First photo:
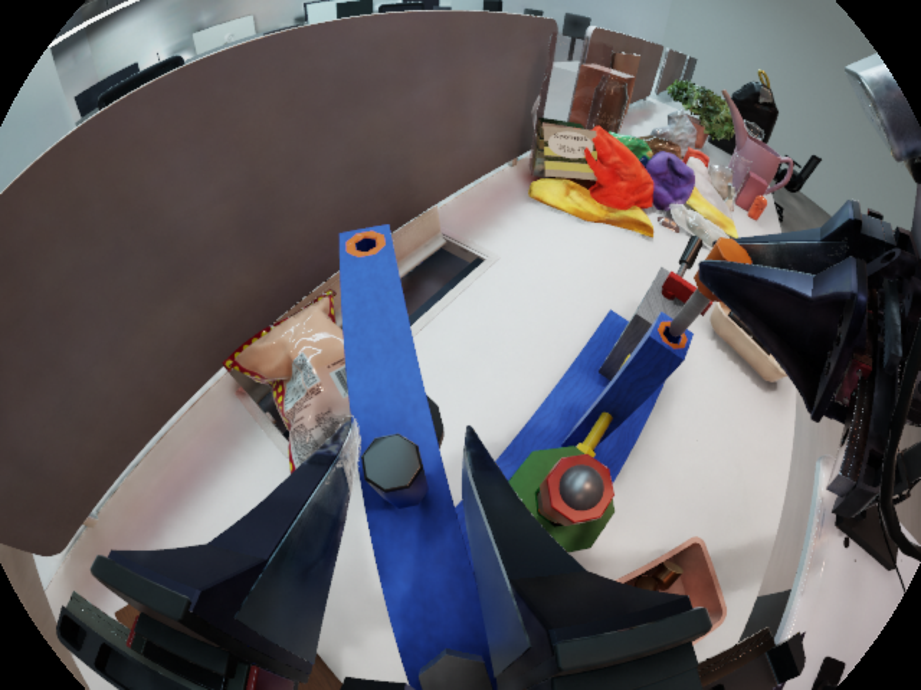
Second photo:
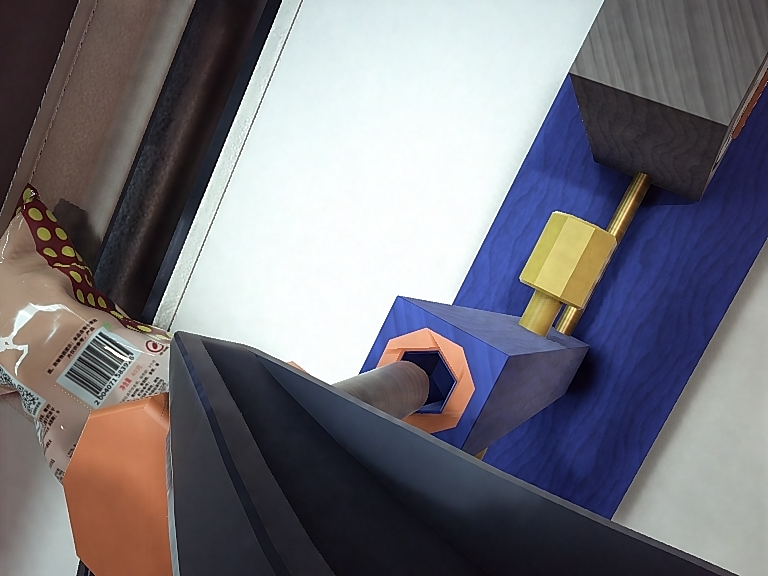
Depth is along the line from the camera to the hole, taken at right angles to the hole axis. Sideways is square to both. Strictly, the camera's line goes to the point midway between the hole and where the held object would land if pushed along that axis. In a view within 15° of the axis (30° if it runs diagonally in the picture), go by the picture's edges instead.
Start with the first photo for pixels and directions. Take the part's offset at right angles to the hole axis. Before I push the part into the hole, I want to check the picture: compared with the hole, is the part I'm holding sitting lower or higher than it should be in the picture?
higher
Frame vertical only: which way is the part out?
Toward the top
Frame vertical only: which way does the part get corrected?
Toward the bottom
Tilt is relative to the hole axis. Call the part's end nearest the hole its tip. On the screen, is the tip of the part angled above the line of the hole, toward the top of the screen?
Yes
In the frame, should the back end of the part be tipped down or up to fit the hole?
up
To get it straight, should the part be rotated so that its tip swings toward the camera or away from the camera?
Toward the camera
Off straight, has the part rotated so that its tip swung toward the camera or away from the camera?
Away from the camera
